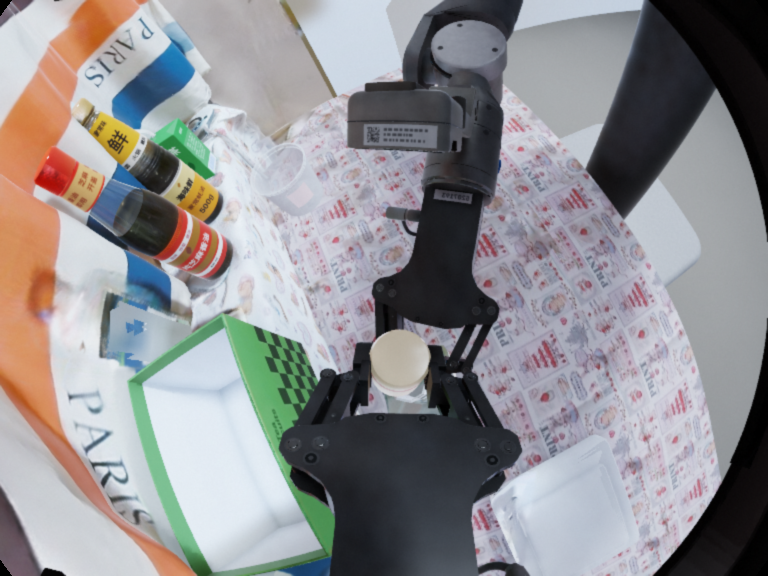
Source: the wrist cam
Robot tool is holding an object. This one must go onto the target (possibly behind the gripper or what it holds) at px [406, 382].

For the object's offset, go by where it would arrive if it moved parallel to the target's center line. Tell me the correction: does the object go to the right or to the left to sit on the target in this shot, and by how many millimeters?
To the right, 5 millimeters
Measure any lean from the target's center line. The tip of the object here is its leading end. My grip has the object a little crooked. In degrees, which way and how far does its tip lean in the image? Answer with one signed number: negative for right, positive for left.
15°
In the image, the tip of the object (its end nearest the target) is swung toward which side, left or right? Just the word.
left
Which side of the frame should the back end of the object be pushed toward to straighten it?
Left
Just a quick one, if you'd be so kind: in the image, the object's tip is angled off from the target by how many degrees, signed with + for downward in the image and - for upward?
+11°
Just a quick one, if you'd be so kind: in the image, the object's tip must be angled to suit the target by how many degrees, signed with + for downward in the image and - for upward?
-11°
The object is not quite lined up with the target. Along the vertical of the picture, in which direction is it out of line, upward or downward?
Upward
